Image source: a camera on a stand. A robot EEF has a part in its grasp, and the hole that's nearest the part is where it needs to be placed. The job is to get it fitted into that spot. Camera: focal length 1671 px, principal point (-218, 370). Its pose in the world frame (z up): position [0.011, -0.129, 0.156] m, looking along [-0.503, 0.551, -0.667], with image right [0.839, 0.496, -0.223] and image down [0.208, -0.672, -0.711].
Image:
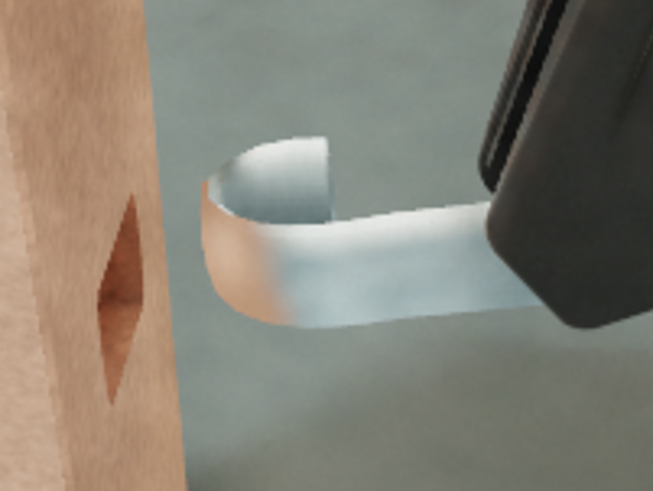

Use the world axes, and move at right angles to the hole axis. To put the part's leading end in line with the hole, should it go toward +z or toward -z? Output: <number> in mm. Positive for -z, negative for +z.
3.4
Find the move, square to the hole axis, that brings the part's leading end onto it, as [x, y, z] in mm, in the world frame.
[0.7, -3.9, -3.4]
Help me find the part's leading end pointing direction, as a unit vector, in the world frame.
[-0.95, -0.31, -0.09]
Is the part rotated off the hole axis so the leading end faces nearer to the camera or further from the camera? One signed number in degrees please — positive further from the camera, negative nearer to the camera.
-2
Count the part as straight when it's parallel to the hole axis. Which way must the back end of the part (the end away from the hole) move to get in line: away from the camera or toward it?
Toward it
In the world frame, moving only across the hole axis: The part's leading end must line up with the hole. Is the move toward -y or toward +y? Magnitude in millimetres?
3.9 mm -y
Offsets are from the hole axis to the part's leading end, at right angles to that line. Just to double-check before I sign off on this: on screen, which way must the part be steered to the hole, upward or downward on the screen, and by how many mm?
Downward, 5.2 mm
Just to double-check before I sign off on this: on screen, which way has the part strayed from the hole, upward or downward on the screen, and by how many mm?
Upward, 5.2 mm
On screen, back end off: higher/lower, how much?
Higher, 9°
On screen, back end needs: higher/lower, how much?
Lower, 9°
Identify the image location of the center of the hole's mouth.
(122, 299)
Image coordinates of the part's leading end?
(205, 240)
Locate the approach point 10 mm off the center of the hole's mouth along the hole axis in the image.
(246, 307)
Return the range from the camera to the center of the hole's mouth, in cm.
14.1 cm
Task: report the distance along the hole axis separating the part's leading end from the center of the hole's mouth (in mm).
6.2
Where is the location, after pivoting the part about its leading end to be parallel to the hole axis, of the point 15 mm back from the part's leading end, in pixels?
(401, 250)
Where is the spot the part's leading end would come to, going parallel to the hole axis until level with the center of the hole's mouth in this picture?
(128, 236)
